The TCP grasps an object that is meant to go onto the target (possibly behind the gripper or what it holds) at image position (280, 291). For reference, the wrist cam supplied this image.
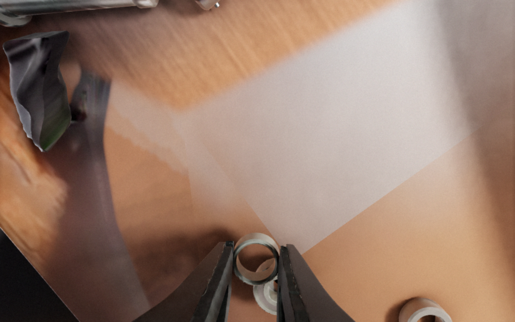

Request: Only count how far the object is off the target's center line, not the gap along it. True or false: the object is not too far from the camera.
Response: True
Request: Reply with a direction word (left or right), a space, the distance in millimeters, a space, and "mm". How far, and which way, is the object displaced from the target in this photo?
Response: left 8.7 mm
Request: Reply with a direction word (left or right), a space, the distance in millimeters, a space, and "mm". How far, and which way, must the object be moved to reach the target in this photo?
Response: right 8.7 mm
